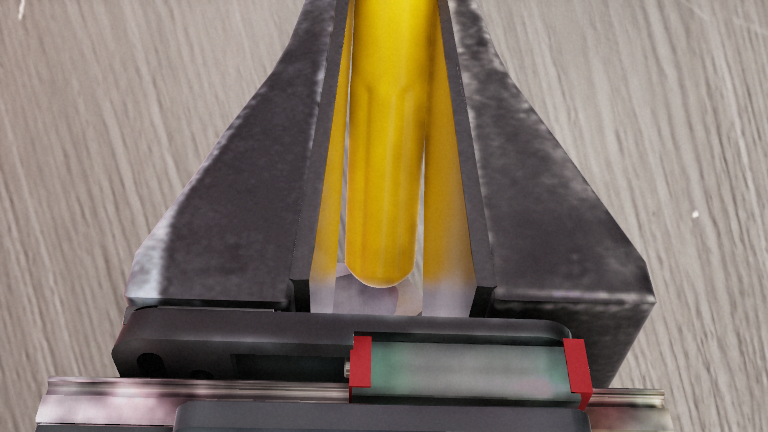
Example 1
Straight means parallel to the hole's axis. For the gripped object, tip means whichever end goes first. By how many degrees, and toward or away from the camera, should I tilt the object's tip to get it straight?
4 degrees, away from the camera.

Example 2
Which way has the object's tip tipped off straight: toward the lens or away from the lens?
Toward the lens, by 4°.

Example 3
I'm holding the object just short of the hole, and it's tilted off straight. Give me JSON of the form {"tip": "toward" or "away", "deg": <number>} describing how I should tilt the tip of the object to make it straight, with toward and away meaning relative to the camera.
{"tip": "away", "deg": 4}

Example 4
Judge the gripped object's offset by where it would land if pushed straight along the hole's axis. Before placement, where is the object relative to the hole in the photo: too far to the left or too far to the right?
It's too far to the right.

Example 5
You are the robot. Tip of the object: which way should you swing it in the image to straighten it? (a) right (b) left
a

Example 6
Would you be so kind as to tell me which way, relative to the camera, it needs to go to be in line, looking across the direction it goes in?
Toward the camera

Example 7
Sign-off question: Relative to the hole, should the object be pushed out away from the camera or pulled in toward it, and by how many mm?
In toward the camera, 2.7 mm

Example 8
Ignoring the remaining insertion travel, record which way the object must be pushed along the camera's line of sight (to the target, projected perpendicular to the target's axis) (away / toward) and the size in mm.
Toward, 2.7 mm
